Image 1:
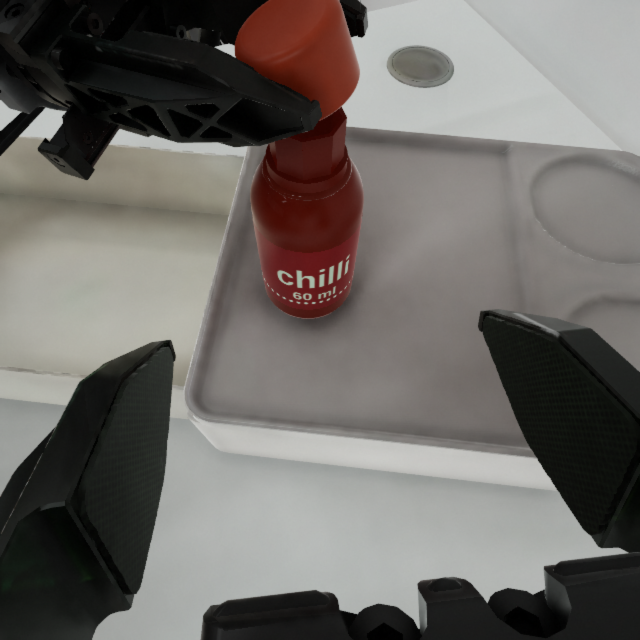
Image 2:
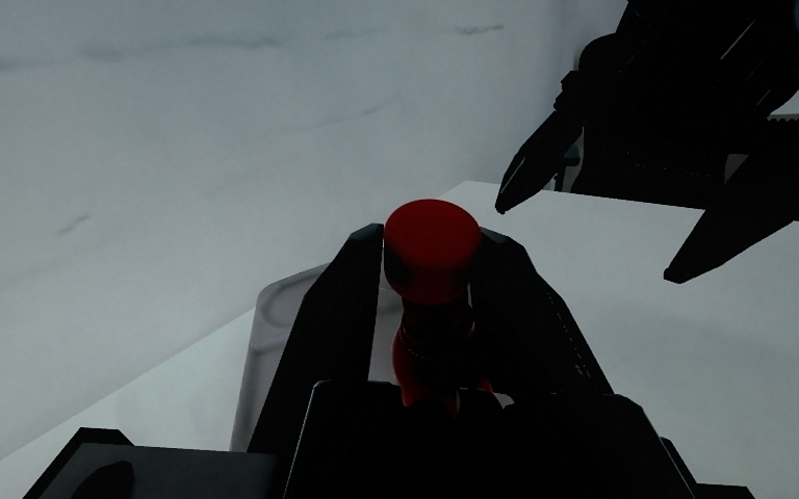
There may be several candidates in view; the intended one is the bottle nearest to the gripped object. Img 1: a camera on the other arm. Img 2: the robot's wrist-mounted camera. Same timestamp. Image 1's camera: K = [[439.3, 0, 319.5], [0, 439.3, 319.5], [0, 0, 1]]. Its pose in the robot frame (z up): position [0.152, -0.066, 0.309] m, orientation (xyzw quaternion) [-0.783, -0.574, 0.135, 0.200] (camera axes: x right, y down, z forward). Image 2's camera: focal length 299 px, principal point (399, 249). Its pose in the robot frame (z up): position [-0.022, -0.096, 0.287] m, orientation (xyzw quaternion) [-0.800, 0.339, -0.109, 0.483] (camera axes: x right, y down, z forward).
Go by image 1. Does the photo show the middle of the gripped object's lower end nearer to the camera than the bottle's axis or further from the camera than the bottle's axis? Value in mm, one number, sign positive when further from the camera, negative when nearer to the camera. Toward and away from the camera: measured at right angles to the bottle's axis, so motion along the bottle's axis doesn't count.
1

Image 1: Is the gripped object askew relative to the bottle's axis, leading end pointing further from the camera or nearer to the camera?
Further

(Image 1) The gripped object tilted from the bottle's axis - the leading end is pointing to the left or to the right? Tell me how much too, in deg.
Right, 21 degrees

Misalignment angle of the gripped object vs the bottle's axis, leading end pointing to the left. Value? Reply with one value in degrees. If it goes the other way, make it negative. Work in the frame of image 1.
-21

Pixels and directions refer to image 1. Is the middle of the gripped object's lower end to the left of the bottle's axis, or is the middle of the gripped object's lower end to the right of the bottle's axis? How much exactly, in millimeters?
Right, 1 mm

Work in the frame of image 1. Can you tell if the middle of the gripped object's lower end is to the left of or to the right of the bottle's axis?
Right
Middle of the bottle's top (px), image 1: (307, 114)
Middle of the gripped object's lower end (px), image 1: (310, 88)
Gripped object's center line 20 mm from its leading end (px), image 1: (283, 22)
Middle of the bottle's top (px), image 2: (434, 285)
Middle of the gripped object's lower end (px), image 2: (427, 267)
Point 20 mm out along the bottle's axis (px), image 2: (428, 237)
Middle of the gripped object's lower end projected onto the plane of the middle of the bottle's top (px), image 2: (429, 285)
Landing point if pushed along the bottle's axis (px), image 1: (310, 111)

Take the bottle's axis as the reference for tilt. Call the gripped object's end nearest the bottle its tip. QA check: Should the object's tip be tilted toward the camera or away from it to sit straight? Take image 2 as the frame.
The tip should be tilted 18° toward the camera.

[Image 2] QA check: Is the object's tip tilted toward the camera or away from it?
The tip is tilted 18° away from the camera.
